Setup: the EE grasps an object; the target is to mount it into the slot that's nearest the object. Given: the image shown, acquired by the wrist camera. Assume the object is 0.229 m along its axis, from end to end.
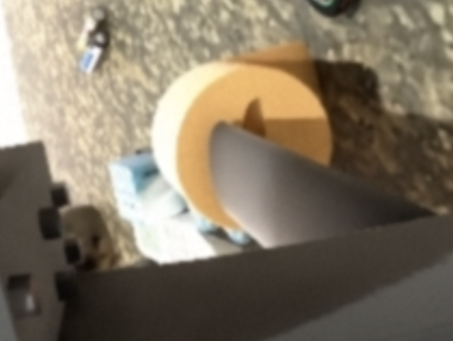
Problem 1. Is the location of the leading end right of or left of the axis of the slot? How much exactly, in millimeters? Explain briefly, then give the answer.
Leading end at [221, 172], slot at [256, 150]
Gap along the axis ≈ 2.3 mm
Pushed straight in, it lands at [219, 171]
Its miss has a component of 36.8 px left
Scale that way ≈ 2.52 px/mm
Offset = 36.8 / 2.52 = 14.6 mm
=> Left, 14.6 mm
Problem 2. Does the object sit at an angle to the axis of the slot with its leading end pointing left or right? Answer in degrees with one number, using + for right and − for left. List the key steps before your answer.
Leading end at [221, 172]
50 mm back along its center line: [265, 206]
If it were straight, that would be at [268, 206]
The difference has a component of 2.4 px left
At about 3.13 px/mm, that's 2.4 / 3.13 = 0.8 mm
Its rear end leans asin(0.8 / 50) = 1° that way, so its leading end points right
=> 1
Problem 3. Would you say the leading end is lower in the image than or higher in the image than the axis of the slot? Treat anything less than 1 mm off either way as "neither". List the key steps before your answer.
Leading end at [221, 172], slot at [256, 150]
Gap along the axis ≈ 2.3 mm
Pushed straight in, it lands at [219, 171]
Its miss has a component of 18.7 px down in the image
Scale that way ≈ 2.59 px/mm
Offset = 18.7 / 2.59 = 7.2 mm
=> Lower
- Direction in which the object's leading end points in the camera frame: [-0.20, -0.02, 0.98]
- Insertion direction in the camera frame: [-0.22, -0.02, 0.98]
